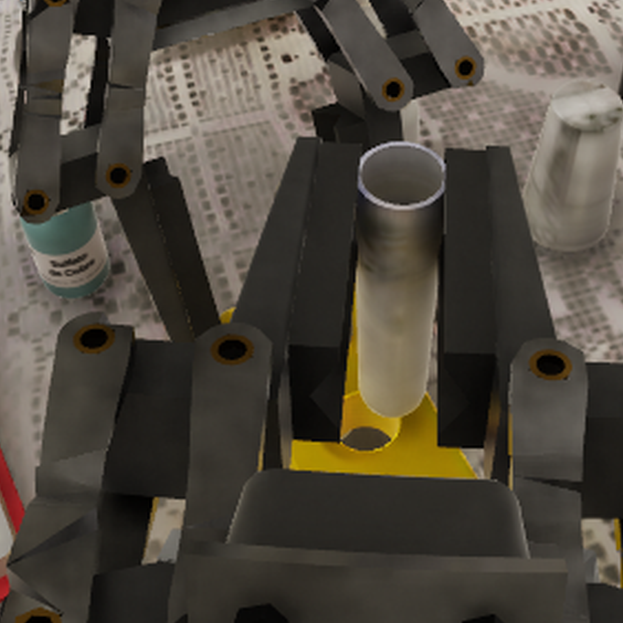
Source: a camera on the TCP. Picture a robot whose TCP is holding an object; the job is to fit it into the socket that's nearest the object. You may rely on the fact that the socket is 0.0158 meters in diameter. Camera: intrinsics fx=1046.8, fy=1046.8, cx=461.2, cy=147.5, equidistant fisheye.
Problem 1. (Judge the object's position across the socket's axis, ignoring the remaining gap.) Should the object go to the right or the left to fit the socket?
It should go to the left.
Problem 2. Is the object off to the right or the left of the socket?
It's off to the right.
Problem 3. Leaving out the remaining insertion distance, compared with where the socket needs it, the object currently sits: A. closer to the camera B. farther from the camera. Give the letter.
B
